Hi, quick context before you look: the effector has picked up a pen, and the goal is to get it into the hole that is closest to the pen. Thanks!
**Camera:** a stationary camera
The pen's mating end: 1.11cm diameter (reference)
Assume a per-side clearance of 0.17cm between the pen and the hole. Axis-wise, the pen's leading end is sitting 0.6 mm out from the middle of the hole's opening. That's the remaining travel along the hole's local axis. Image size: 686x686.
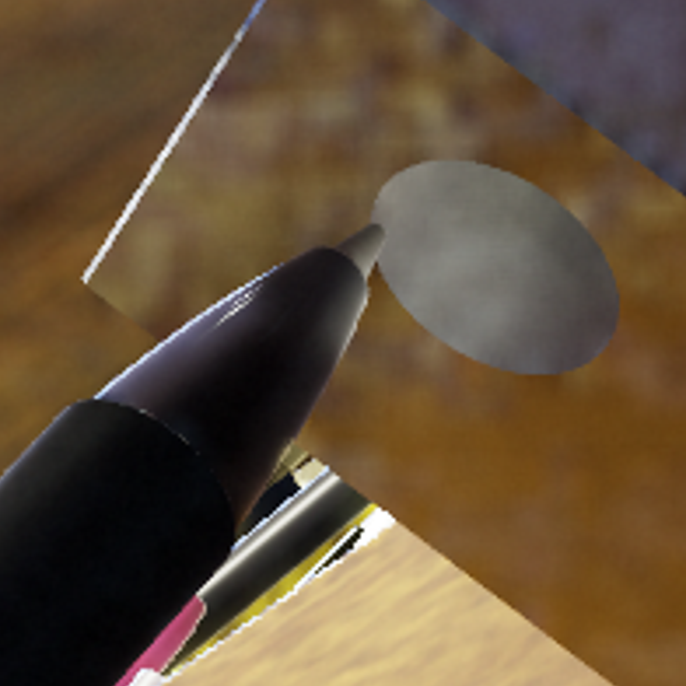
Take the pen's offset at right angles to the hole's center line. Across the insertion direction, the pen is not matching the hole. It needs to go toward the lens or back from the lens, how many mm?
Toward the lens, 2 mm.
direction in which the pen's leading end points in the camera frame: [0.60, -0.64, 0.48]
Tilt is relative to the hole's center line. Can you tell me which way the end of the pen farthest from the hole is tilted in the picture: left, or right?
Left
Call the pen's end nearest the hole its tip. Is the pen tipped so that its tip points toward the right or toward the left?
Its tip points toward the right.
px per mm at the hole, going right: 19.1
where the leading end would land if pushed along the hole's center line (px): (384, 223)
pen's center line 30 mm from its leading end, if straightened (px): (87, 617)
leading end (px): (379, 229)
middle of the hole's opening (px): (492, 270)
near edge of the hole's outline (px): (549, 195)
